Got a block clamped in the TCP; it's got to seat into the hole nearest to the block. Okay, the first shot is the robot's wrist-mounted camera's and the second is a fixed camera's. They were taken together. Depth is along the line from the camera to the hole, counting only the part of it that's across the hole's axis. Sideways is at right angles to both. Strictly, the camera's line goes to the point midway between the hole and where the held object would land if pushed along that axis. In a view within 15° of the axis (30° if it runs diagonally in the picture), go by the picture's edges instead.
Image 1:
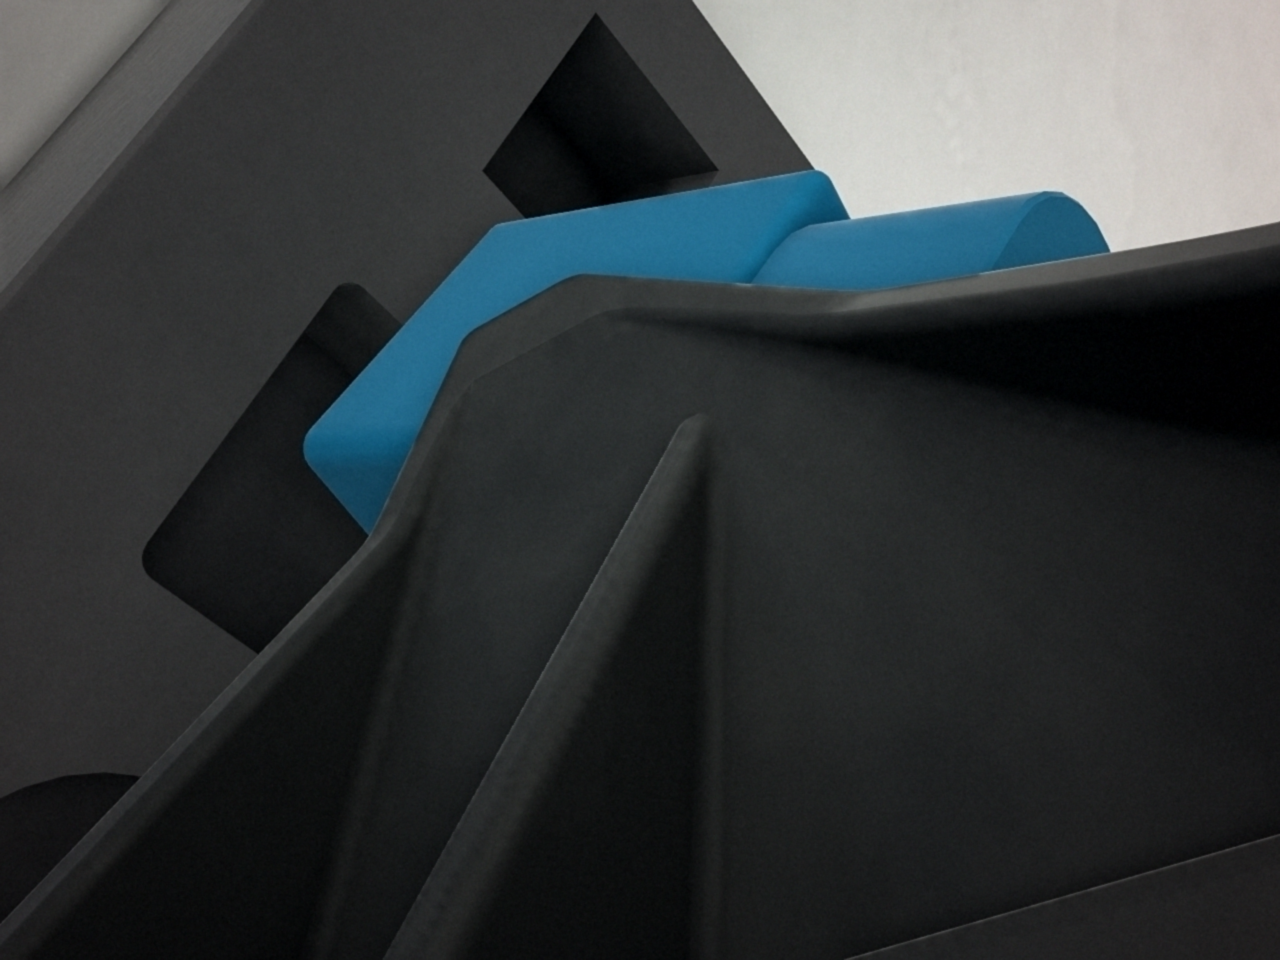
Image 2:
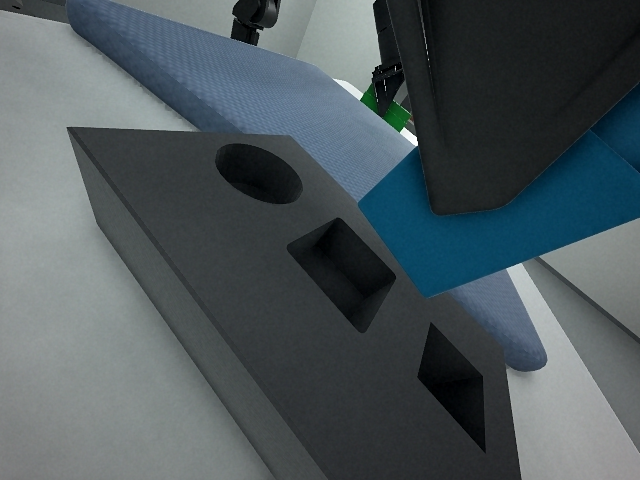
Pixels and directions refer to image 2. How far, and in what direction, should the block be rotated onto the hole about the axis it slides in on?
8.8 degrees counterclockwise

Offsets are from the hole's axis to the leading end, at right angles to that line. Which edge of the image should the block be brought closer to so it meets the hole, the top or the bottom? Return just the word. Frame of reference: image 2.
top

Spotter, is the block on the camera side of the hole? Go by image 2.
No

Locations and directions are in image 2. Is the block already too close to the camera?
No

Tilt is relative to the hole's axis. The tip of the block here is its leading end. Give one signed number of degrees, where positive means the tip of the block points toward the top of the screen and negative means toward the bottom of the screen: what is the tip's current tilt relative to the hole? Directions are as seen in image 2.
5.1

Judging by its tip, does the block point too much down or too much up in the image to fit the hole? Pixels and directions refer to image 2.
up

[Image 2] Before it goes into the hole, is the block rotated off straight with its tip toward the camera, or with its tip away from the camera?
It's rotated with its tip away from the camera.

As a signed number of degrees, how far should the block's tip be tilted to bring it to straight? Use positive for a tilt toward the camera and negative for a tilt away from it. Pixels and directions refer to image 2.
+2.4°
